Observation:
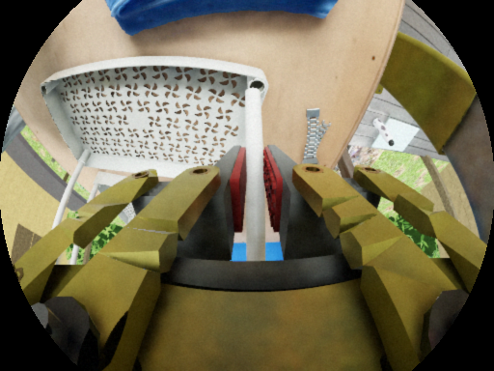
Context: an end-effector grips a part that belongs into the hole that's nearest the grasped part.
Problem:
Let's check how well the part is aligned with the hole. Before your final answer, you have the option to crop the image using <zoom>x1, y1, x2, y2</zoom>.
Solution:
<zoom>210, 50, 310, 150</zoom>
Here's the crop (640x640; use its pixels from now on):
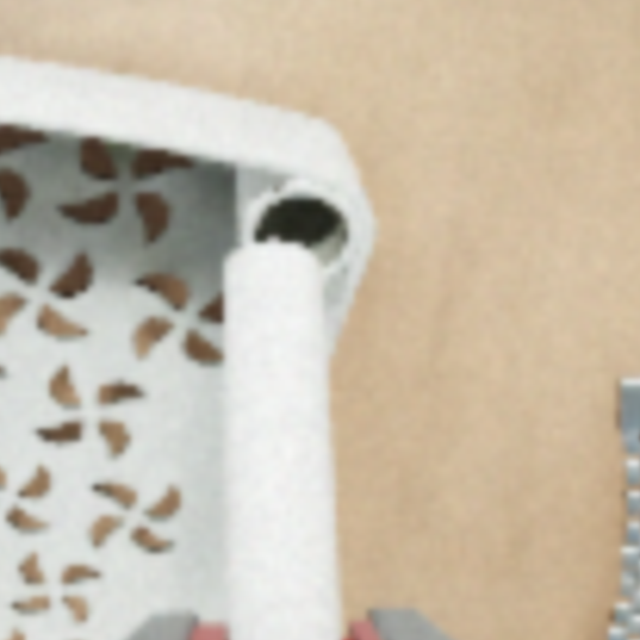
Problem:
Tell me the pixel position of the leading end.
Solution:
(271, 270)
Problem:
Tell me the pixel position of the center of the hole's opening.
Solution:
(301, 237)
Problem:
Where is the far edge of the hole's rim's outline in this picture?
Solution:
(305, 277)
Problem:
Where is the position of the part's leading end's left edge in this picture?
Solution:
(223, 274)
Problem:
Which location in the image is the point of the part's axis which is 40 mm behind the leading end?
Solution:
(280, 546)
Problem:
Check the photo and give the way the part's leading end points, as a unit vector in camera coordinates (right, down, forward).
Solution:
[-0.01, -0.99, 0.17]
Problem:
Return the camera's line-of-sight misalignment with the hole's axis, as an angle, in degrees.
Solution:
25°
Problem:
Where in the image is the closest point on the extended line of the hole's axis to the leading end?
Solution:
(305, 268)
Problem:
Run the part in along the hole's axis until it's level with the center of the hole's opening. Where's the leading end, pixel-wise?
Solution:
(268, 239)
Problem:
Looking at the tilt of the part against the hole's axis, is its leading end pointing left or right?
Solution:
Right
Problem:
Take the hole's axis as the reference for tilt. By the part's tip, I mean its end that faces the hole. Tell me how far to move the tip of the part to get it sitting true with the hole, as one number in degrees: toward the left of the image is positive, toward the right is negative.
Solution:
3°
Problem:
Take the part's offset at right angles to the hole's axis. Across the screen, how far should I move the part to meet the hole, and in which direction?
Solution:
4.2 mm to the right
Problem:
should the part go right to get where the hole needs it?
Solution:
yes
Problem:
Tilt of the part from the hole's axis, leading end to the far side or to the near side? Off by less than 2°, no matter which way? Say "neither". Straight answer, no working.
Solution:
Near side
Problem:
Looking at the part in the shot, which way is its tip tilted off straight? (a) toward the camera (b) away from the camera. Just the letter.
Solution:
a
